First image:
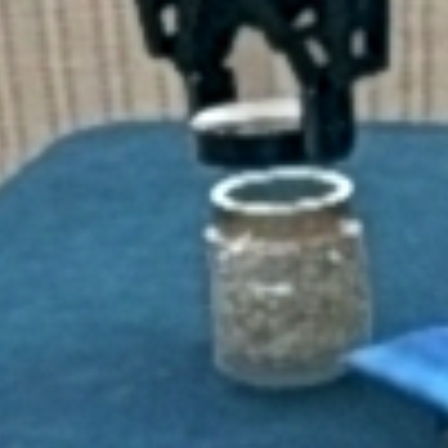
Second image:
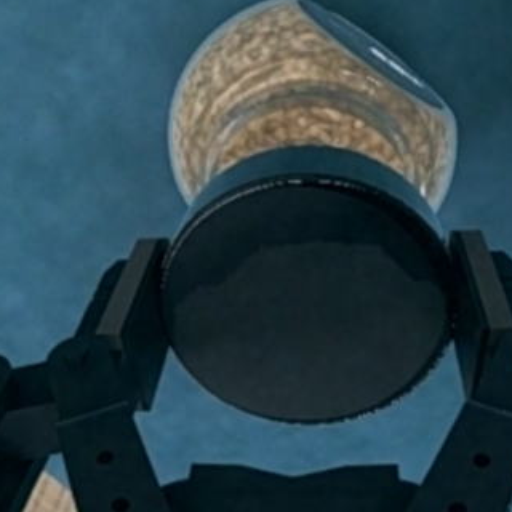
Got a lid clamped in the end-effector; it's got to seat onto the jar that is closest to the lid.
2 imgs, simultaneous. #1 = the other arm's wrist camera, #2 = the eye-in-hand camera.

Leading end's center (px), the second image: [310, 274]
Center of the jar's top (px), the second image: [308, 206]
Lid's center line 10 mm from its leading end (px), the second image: [309, 296]
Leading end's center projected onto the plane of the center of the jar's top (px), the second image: [312, 230]
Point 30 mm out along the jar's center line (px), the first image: [278, 133]
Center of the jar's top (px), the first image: [281, 189]
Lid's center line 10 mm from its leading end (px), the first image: [267, 131]
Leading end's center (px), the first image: [268, 151]
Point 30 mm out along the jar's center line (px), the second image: [304, 264]
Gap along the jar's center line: 22.4 mm

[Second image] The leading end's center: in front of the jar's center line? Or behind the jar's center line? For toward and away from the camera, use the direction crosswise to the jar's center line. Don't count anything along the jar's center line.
Behind
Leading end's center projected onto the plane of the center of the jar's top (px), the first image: [270, 193]
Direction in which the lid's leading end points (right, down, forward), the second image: [0.08, -0.45, 0.89]

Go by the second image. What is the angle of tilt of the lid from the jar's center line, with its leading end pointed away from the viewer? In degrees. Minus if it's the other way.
1

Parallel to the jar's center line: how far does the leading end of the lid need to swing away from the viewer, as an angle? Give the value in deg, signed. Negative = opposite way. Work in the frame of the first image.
1
